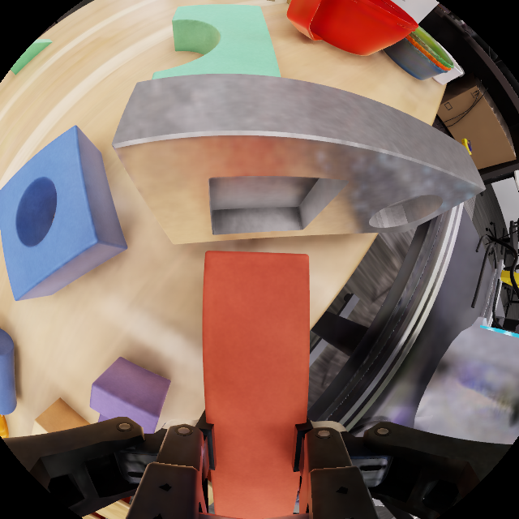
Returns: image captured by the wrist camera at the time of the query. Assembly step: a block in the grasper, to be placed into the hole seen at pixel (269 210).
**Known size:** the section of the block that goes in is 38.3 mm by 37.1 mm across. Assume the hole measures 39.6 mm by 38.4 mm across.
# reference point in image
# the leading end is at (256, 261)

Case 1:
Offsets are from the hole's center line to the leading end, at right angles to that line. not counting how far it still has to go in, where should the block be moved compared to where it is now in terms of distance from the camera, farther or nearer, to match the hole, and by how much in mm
nearer, 26.4 mm
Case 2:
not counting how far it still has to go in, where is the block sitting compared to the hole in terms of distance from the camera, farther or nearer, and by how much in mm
farther, 26.4 mm
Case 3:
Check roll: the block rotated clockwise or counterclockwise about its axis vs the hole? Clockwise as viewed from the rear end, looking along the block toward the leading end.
Counterclockwise
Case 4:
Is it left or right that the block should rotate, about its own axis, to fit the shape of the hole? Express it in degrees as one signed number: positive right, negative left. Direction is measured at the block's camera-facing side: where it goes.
+8.2
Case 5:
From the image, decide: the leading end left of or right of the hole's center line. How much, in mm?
7.4 mm left
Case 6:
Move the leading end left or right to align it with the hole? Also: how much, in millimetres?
7.4 mm right
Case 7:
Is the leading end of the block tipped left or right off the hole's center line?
Right
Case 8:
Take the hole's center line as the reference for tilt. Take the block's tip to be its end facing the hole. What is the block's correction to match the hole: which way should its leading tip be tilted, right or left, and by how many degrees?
Left, 8.2 degrees
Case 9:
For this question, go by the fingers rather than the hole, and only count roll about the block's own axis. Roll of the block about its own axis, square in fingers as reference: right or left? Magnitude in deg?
0.5° right
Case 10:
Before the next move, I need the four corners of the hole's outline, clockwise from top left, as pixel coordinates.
(206, 177), (351, 180), (303, 230), (212, 235)
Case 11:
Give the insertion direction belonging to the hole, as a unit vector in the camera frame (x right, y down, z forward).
[-0.12, -0.97, 0.21]
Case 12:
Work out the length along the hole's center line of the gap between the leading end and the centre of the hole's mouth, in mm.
10.7
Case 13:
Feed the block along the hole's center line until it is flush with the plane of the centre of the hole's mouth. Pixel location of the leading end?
(253, 238)
